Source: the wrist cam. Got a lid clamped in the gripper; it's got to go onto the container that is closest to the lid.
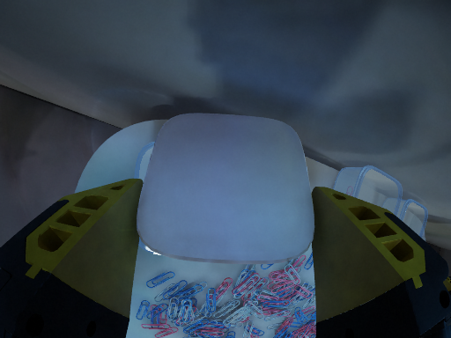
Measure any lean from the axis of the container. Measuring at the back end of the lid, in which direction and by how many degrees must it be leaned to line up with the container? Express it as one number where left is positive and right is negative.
-4.6°

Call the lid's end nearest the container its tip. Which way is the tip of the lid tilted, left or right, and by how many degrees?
Right, 4.6 degrees

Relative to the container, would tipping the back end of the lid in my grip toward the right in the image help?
Yes

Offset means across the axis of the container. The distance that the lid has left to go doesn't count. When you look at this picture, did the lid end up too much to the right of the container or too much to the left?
right

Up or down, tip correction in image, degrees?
Up 34.3°

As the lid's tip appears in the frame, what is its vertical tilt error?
Tip tilted down

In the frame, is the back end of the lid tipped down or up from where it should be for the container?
up

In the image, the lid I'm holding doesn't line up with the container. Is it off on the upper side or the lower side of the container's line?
upper
